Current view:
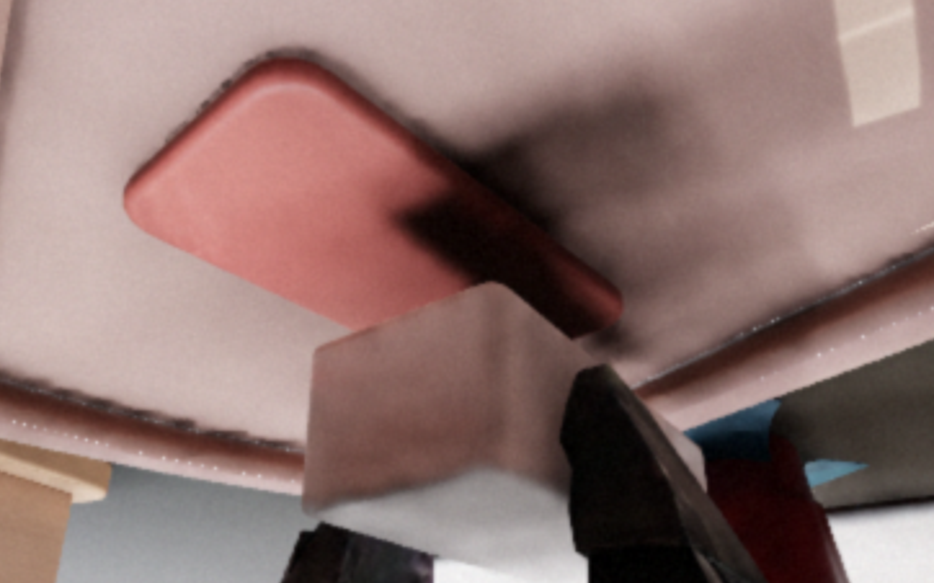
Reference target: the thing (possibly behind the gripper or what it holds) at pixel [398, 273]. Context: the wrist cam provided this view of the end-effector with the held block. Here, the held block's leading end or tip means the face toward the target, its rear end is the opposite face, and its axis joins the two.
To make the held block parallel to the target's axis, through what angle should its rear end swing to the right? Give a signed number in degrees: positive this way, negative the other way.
-1
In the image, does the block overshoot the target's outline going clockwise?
Yes.
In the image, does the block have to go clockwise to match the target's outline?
No.
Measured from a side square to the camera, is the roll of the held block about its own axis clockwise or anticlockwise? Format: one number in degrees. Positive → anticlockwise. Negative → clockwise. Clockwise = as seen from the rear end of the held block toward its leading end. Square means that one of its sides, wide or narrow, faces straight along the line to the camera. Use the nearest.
29
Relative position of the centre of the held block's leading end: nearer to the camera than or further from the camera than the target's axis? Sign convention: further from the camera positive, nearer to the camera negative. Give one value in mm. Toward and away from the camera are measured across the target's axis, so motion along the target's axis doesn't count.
10
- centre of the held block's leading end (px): x=534, y=397
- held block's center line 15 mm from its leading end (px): x=538, y=486
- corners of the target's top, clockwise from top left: x=100, y=217, x=279, y=56, x=641, y=320, x=459, y=385
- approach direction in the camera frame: [0.02, -0.93, 0.36]
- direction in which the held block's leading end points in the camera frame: [0.00, -0.93, 0.37]
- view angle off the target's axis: 58 degrees
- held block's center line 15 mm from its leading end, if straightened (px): x=536, y=486
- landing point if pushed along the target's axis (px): x=532, y=305
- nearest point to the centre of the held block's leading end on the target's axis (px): x=393, y=371
